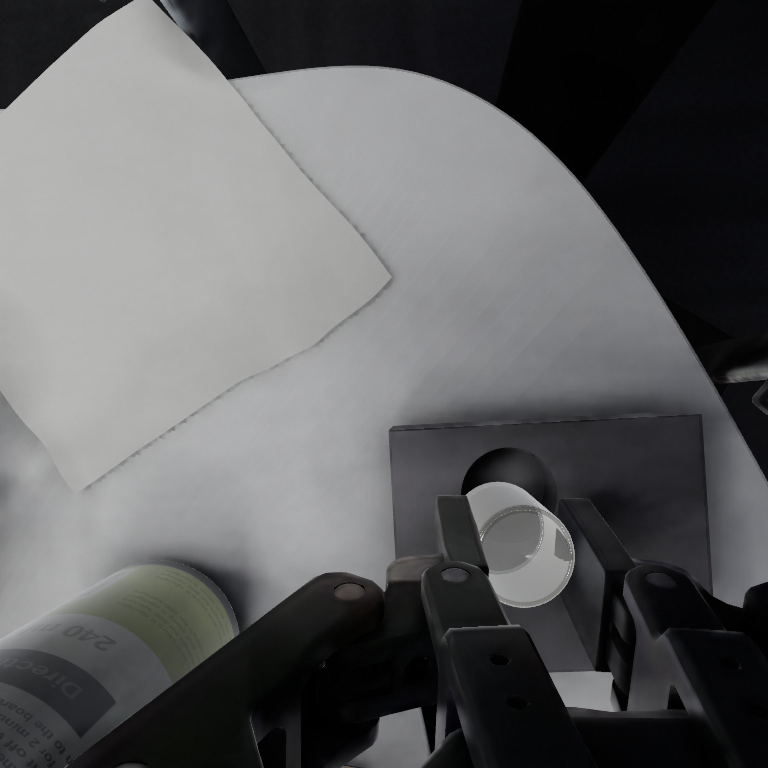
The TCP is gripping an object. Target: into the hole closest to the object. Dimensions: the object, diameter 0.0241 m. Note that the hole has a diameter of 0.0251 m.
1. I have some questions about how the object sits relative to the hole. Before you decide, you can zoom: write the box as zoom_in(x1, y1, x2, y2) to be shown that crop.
zoom_in(350, 390, 610, 650)
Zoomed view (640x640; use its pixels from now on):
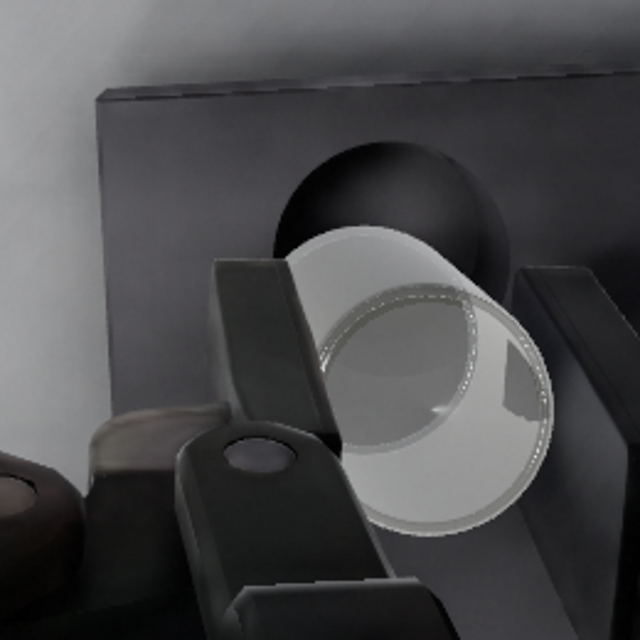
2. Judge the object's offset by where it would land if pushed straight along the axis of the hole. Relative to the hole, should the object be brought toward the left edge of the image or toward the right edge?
It should be brought toward the right edge.
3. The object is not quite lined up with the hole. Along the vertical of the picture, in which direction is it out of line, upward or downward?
Downward
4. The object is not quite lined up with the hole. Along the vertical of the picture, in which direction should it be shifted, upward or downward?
Upward
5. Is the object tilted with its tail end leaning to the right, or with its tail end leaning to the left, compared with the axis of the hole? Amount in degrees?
4° right
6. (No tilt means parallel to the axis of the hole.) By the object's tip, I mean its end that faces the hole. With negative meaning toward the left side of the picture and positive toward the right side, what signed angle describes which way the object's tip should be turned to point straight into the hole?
+4°
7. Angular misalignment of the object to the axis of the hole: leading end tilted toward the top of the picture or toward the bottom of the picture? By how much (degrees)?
0°
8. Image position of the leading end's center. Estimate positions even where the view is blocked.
(364, 340)
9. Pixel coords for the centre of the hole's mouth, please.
(391, 259)
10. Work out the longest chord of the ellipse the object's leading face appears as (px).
229
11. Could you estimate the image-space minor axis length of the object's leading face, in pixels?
226
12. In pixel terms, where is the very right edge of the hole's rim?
(510, 260)
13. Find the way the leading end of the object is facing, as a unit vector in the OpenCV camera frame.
[0.00, 0.02, 1.00]
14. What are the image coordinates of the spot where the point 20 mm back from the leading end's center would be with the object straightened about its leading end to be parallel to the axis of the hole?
(385, 379)
